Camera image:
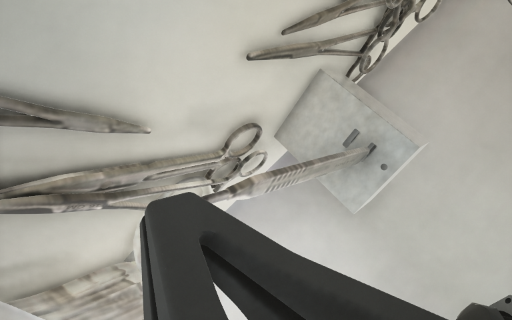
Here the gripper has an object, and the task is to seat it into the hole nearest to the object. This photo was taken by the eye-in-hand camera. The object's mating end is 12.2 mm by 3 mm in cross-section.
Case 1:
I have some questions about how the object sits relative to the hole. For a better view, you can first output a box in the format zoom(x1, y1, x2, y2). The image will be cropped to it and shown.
zoom(310, 100, 410, 200)
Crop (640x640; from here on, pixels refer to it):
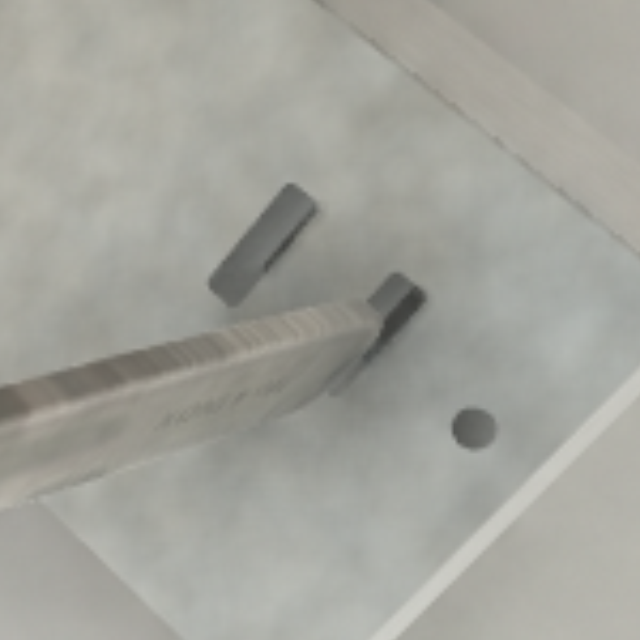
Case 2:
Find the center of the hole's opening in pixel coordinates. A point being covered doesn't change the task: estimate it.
(365, 335)
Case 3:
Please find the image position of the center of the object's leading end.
(348, 348)
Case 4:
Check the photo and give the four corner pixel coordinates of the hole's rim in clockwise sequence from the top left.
(395, 268), (429, 296), (335, 400), (303, 372)
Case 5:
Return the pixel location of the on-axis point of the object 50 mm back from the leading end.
(69, 429)
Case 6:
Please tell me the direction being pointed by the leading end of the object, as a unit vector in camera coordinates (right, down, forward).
[0.66, -0.13, 0.74]
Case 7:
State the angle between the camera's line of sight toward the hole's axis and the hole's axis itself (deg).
18°
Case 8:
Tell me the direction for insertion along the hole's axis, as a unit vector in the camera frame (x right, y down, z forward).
[0.58, -0.13, 0.80]
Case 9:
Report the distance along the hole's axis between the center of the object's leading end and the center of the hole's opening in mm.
7.5 mm
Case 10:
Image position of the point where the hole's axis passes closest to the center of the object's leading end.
(340, 344)
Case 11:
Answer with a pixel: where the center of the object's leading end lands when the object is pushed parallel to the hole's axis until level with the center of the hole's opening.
(373, 339)
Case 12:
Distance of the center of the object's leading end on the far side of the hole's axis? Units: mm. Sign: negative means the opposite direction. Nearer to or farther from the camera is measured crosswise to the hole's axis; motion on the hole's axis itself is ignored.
-0.5
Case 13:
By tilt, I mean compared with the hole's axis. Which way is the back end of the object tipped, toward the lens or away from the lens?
Away from the lens
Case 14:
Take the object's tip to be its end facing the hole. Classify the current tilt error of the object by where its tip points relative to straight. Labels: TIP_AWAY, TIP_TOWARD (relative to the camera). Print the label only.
TIP_TOWARD
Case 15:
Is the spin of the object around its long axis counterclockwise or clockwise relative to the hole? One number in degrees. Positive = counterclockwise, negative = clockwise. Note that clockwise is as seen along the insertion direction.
0
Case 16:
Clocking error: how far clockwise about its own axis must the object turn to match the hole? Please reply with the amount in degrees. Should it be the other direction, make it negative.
0
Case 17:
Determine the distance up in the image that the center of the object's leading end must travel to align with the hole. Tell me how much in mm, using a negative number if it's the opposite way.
0.6
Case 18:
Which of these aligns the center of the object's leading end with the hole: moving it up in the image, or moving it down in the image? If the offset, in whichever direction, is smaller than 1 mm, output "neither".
neither
